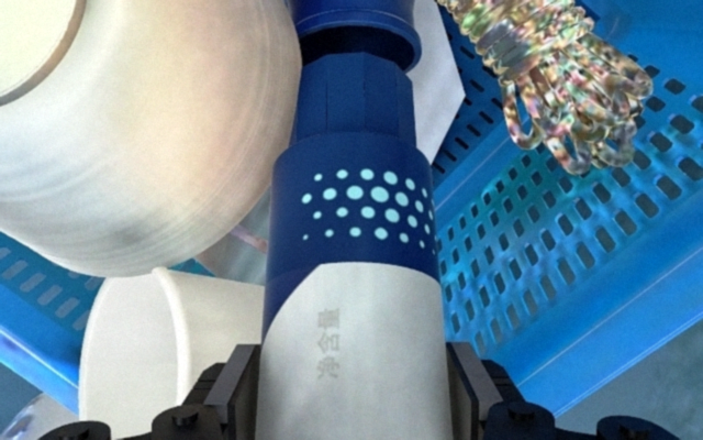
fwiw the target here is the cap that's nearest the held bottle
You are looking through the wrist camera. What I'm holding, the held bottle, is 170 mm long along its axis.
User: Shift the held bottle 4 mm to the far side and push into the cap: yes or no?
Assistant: No. Tilt the held bottle's back end 16 degrees to the far side, pivoting on its leading end. Then make that move, and slide it straight in.
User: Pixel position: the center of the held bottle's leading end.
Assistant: [350, 95]
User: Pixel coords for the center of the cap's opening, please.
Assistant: [351, 58]
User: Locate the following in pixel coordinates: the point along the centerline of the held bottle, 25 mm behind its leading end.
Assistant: [351, 159]
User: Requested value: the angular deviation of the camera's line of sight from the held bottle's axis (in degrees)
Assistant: 51
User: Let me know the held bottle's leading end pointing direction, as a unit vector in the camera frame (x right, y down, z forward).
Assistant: [-0.01, -0.90, 0.44]
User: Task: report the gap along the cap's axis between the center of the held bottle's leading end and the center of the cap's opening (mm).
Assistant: 15
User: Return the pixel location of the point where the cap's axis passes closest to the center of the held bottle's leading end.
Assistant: [352, 100]
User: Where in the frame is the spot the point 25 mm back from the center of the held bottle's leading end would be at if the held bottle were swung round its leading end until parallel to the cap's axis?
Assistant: [352, 168]
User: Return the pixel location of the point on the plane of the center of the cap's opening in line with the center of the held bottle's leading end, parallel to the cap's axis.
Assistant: [350, 52]
